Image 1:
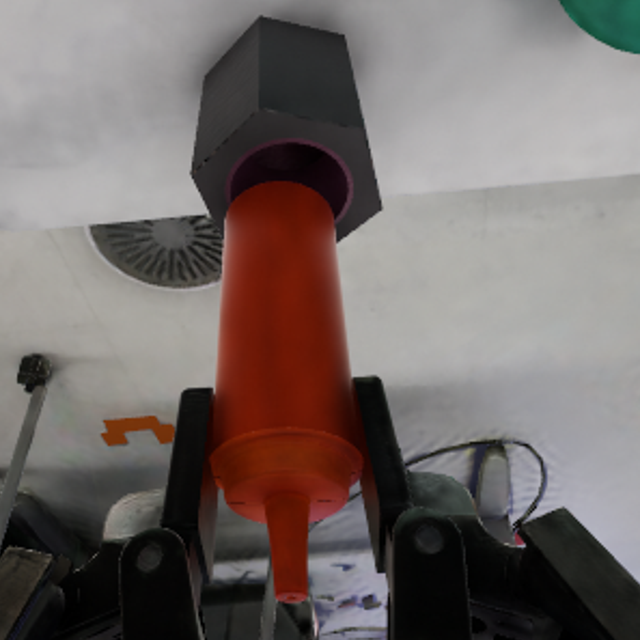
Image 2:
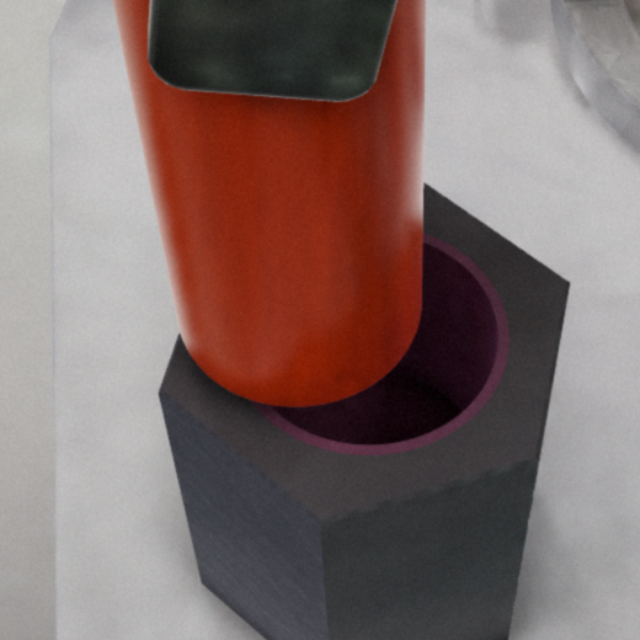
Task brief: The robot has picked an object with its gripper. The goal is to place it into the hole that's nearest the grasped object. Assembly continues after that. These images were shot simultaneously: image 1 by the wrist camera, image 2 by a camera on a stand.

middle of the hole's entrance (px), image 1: x=289, y=193
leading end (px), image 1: x=279, y=223
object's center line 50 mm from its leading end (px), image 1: x=282, y=347
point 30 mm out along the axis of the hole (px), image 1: x=292, y=259
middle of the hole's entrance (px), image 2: x=369, y=333
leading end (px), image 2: x=300, y=306
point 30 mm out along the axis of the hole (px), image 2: x=368, y=200
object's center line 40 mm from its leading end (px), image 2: x=282, y=114
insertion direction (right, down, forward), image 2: [-0.02, 0.56, 0.83]
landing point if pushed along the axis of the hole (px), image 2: x=301, y=317
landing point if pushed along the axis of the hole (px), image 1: x=279, y=218
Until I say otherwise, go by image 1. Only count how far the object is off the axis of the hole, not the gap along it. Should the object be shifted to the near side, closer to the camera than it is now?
Yes
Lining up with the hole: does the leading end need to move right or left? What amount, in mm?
right, 3 mm
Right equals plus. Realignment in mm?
3 mm
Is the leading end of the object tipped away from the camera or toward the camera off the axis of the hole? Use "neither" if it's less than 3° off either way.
neither
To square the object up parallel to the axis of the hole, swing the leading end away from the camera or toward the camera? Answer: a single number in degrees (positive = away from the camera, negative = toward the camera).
0.5
